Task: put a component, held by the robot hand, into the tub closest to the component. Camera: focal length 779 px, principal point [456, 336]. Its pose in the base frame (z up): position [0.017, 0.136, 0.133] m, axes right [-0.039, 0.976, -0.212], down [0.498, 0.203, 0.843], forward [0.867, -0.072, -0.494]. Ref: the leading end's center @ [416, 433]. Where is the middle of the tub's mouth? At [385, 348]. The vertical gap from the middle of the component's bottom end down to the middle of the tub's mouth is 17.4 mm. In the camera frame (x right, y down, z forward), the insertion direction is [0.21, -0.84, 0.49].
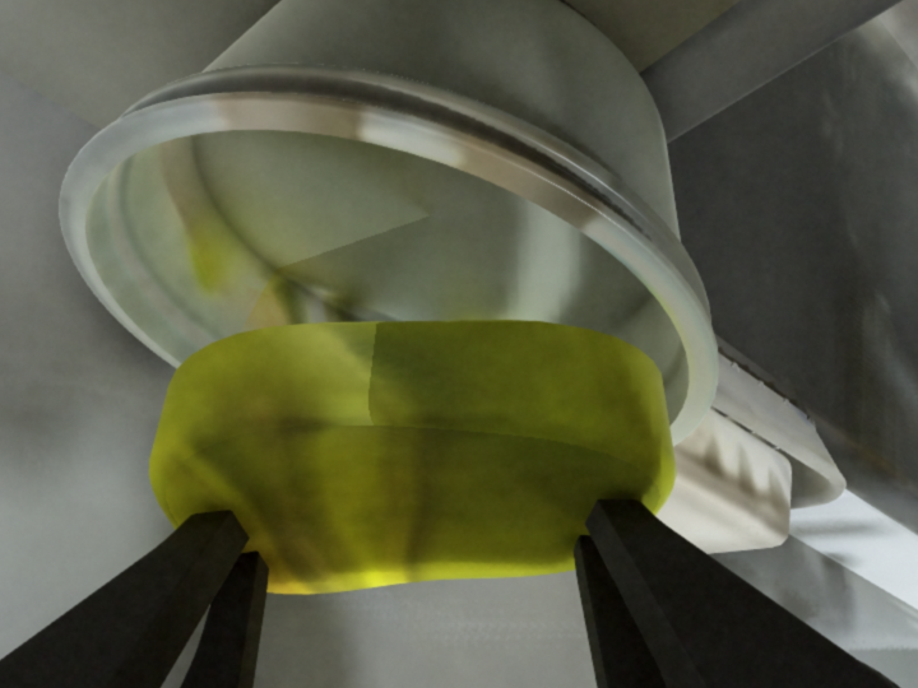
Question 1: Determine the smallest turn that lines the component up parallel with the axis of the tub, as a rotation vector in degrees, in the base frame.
[15, 4, 0]

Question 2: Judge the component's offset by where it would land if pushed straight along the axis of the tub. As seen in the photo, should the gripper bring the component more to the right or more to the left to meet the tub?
It should bring it more to the left.

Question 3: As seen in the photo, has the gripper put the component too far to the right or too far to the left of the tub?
It has put it too far to the right.

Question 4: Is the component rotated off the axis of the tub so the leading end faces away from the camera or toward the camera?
Away

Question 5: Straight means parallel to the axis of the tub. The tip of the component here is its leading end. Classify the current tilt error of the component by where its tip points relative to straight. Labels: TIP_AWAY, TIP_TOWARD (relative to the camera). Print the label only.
TIP_AWAY

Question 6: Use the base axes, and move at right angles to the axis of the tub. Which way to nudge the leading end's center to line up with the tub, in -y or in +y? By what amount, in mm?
-y, 10.9 mm

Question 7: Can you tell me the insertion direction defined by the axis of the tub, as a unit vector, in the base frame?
[0.00, 0.00, -1.00]

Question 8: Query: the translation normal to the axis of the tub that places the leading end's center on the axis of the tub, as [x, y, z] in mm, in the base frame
[1.5, -10.9, 0.0]

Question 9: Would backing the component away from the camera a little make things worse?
No
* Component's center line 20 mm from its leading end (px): [419, 536]
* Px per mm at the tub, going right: 4.9
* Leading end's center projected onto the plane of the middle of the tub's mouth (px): [437, 355]
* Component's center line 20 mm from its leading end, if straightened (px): [390, 536]
